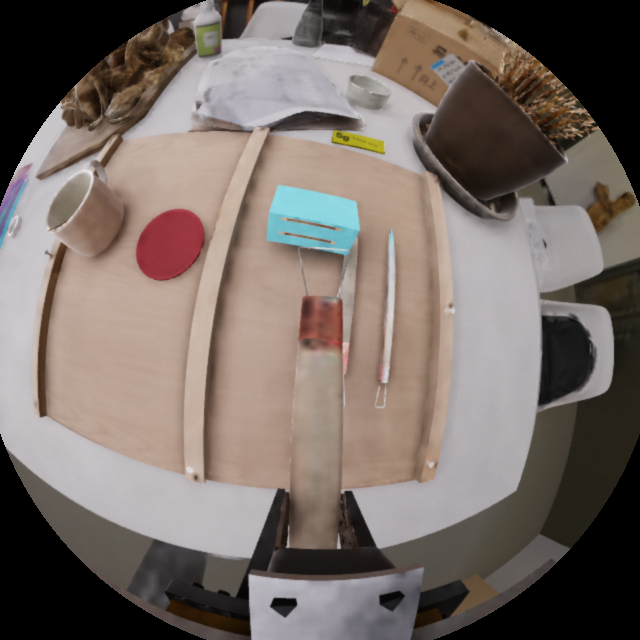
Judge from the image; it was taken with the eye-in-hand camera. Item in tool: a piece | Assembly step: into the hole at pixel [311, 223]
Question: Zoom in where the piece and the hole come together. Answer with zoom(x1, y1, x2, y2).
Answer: zoom(140, 170, 430, 460)
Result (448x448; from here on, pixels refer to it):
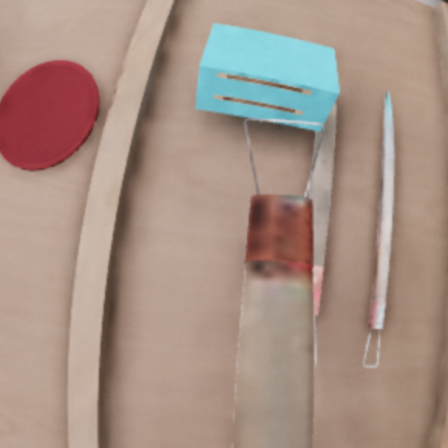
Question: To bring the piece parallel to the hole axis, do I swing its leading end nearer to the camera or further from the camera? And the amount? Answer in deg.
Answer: further, 0.1 deg
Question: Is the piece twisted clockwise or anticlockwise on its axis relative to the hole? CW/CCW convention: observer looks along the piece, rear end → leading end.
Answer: anticlockwise
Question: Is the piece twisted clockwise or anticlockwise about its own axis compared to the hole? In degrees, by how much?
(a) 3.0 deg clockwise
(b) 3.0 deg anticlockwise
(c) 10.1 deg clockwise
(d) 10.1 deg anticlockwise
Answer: d
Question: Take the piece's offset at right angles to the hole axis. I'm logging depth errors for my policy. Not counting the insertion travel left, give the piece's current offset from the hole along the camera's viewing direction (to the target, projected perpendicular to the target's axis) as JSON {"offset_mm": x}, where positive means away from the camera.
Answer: {"offset_mm": 3.6}
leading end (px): [284, 120]
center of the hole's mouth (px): [265, 83]
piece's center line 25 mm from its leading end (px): [283, 157]
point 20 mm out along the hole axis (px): [262, 107]
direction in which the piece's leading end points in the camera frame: [0.04, -0.89, 0.46]
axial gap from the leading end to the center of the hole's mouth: 25.2 mm
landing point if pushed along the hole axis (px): [286, 89]
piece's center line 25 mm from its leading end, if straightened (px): [283, 157]
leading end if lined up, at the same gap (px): [262, 113]
